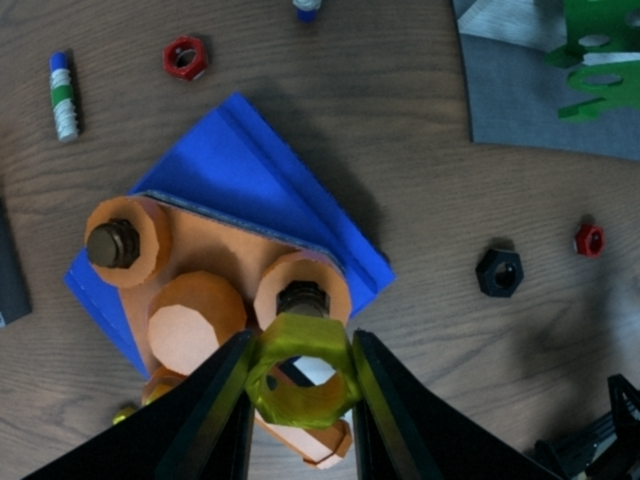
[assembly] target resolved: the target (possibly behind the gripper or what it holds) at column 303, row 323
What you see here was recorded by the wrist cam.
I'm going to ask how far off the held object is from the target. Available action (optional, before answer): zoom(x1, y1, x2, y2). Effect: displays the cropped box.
zoom(200, 250, 390, 440)
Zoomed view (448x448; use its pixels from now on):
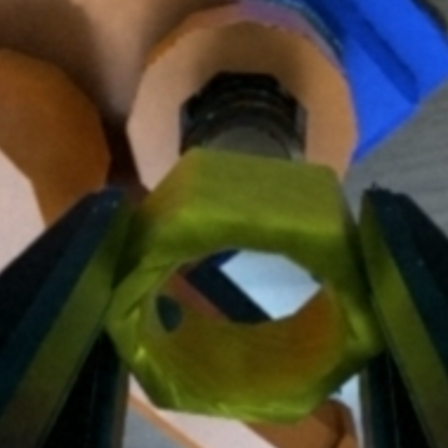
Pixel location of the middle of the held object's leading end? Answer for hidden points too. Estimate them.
[244, 255]
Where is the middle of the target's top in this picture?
[244, 173]
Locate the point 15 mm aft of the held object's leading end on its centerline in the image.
[242, 327]
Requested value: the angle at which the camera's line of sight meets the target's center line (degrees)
22 deg
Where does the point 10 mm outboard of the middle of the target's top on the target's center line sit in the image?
[245, 198]
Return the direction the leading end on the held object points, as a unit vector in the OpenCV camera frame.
[-0.03, -0.23, 0.97]
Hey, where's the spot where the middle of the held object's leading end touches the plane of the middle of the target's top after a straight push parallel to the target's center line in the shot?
[243, 174]
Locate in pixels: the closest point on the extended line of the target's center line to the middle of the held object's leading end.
[246, 254]
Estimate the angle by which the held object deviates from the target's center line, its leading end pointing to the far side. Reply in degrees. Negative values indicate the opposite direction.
-6
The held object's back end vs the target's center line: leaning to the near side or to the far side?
far side
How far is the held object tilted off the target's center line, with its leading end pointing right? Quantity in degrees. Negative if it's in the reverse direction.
2
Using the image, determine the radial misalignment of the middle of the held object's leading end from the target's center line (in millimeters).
0.2 mm
